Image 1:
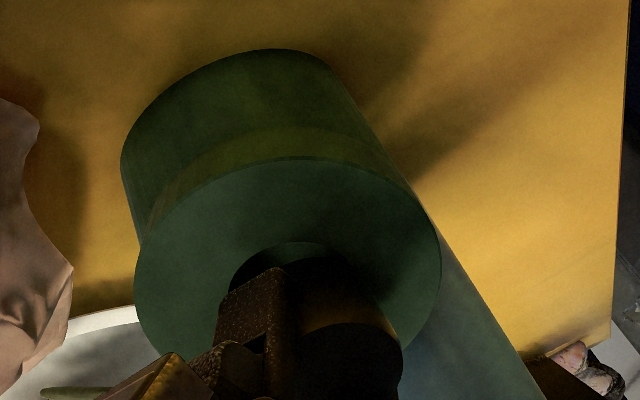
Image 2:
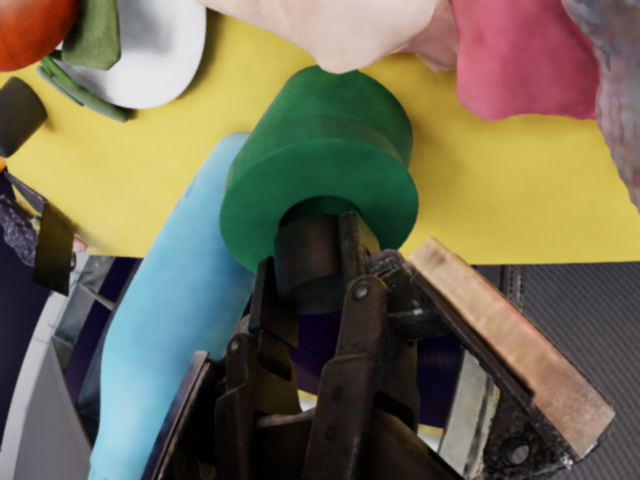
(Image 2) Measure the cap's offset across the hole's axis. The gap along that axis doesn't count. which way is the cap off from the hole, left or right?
left
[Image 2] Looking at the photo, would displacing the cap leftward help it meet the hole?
No
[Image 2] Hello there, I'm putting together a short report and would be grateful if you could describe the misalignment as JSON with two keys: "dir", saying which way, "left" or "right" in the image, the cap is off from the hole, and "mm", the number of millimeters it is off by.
{"dir": "left", "mm": 3.8}
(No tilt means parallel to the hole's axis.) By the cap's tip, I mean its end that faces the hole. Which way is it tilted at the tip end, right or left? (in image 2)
left
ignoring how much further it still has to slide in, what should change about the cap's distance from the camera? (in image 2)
make it closer
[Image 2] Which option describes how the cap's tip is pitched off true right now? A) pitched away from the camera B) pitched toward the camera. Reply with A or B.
B
